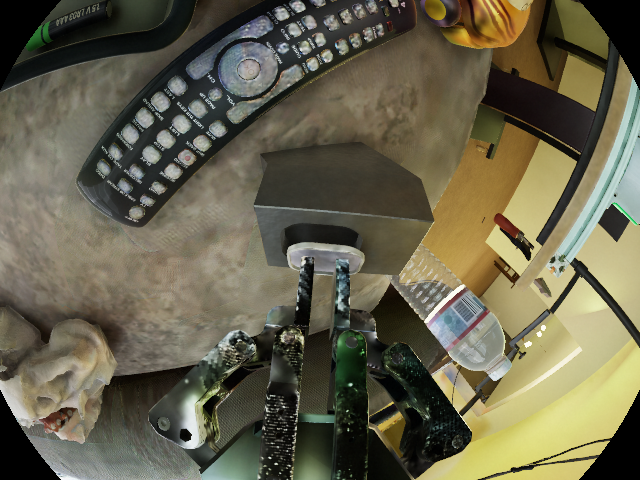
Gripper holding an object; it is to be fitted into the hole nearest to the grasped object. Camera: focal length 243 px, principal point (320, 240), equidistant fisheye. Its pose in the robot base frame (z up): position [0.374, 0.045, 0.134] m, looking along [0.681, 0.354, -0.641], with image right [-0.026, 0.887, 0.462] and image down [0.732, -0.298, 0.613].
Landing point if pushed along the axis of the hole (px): (325, 253)

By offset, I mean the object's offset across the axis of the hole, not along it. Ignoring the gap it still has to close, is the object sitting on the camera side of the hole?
No

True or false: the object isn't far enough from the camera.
False

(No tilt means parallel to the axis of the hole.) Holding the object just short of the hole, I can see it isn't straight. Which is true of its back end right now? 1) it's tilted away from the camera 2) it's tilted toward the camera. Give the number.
1

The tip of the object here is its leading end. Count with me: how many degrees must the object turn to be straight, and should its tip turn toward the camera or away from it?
8 degrees, away from the camera.

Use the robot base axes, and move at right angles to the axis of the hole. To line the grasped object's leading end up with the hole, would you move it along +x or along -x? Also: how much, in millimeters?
5.8 mm -x
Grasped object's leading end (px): (325, 258)
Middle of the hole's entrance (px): (320, 246)

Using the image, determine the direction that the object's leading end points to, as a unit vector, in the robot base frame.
[-0.32, 0.50, -0.81]
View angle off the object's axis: 66 degrees
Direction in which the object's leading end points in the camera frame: [0.08, -0.88, 0.47]
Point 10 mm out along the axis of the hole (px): (319, 263)
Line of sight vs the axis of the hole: 56 degrees
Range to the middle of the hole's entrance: 12.8 cm

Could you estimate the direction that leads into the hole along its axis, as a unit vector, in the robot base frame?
[-0.19, 0.50, -0.84]
